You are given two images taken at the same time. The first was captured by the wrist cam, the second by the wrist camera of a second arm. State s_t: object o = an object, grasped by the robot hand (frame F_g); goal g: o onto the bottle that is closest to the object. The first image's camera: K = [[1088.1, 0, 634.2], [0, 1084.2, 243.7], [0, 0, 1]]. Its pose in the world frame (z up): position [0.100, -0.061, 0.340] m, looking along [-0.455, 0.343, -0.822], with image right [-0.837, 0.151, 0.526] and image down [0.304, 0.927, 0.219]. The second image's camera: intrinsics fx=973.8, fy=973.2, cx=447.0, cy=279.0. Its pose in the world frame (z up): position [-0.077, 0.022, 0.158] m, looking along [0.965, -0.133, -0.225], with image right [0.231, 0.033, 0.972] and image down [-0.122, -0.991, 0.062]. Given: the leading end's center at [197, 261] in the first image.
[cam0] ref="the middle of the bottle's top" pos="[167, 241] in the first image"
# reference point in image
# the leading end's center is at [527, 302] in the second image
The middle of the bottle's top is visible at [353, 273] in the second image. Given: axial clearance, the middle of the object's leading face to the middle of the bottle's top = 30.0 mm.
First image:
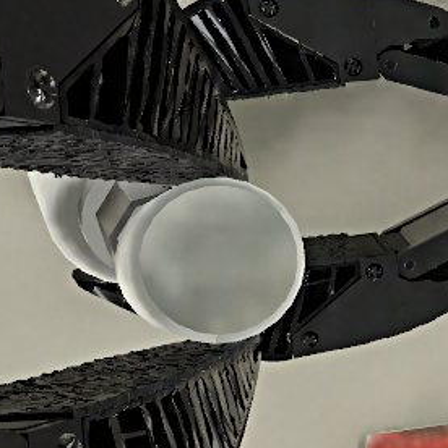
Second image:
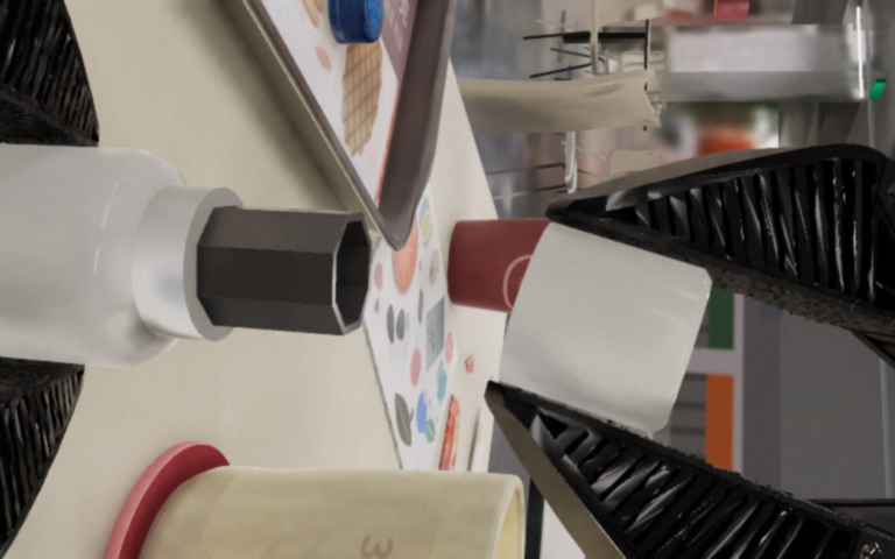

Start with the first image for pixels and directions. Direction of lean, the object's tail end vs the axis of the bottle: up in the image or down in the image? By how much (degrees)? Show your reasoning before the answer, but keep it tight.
Leading end at [197, 261]
20 mm back along its center line: [215, 260]
If it were straight, that would be at [220, 289]
The difference has a component of 28.3 px up in the image
At about 5.78 px/mm, that's 28.3 / 5.78 = 4.9 mm
Its tail end leans asin(4.9 / 20) = 14° that way, so its leading end points down in the image
Final answer: up, 14°
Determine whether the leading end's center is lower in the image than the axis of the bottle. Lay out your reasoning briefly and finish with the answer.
Leading end at [197, 261], bottle at [167, 241]
Gap along the axis ≈ 30.0 mm
Pushed straight on, it lands at [168, 227]
Its miss has a component of 13.7 px up in the image
Scale that way ≈ 4.75 px/mm
Offset = 13.7 / 4.75 = 2.9 mm
Final answer: no
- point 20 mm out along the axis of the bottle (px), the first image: [186, 264]
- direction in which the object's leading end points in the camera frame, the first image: [-0.50, 0.02, 0.87]
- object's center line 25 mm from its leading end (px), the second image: [678, 351]
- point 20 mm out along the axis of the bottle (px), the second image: [468, 280]
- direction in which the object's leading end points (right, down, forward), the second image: [-0.93, -0.31, 0.21]
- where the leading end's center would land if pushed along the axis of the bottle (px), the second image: [351, 290]
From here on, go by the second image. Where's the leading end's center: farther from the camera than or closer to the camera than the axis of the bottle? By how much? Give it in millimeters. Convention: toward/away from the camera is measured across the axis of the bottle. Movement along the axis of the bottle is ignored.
closer, 0.5 mm
